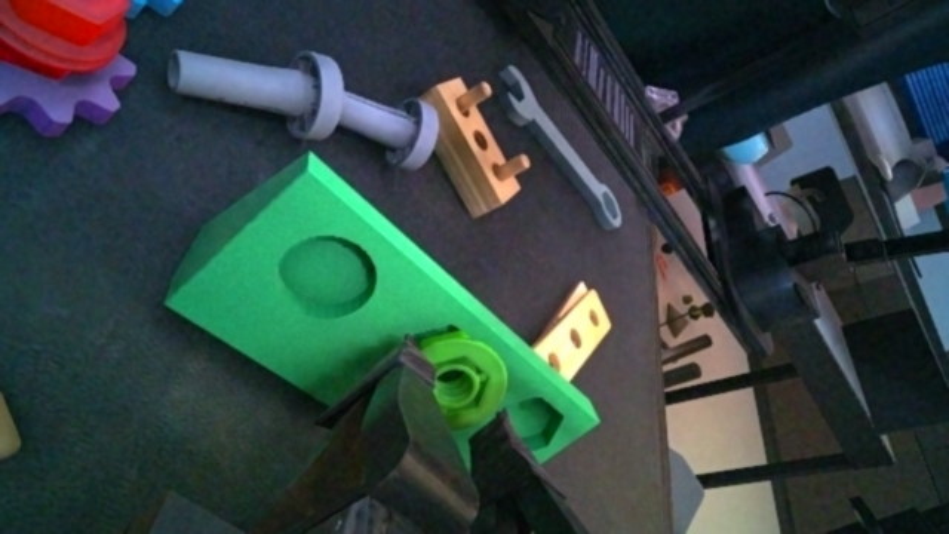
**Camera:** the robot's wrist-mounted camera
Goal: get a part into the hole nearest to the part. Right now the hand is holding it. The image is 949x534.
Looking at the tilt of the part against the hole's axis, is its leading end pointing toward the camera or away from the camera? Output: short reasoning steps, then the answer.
Leading end at (448,365)
10 mm back along its center line: (452,383)
If it were straight, that would be at (452,386)
The difference has a component of 3.2 px toward the camera
At about 2.33 px/mm, that's 3.2 / 2.33 = 1.4 mm
Its back end leans asin(1.4 / 10) = 8° that way, so its leading end points away from the camera
Answer: Away
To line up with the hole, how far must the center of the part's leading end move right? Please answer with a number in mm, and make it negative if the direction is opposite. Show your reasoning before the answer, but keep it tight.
Leading end at (448,365), hole at (437,363)
Gap along the axis ≈ 2.1 mm
Pushed straight in, it lands at (447,361)
Its miss has a component of 10.1 px right
Scale that way ≈ 3.02 px/mm
Offset = 10.1 / 3.02 = 3.3 mm
Answer: -3.3
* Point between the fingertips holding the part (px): (451,380)
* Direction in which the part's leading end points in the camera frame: [-0.17, -0.40, 0.90]
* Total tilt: 8 deg
